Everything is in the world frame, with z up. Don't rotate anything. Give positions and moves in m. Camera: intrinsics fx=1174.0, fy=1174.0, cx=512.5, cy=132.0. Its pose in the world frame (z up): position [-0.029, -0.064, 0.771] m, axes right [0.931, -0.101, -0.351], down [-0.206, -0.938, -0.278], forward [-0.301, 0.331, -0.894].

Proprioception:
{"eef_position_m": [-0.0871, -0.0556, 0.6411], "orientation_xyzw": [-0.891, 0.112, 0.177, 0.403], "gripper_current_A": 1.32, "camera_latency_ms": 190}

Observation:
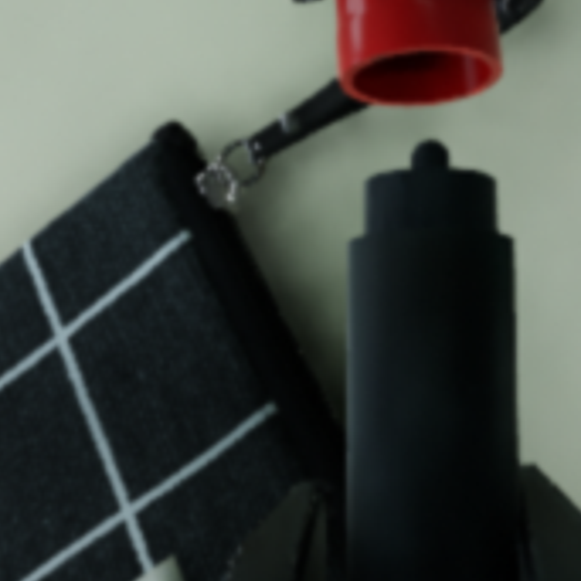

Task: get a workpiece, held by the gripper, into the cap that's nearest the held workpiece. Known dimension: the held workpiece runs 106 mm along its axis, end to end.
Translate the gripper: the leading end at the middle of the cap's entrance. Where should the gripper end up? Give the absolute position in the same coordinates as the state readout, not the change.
[-0.0873, -0.0479, 0.6415]
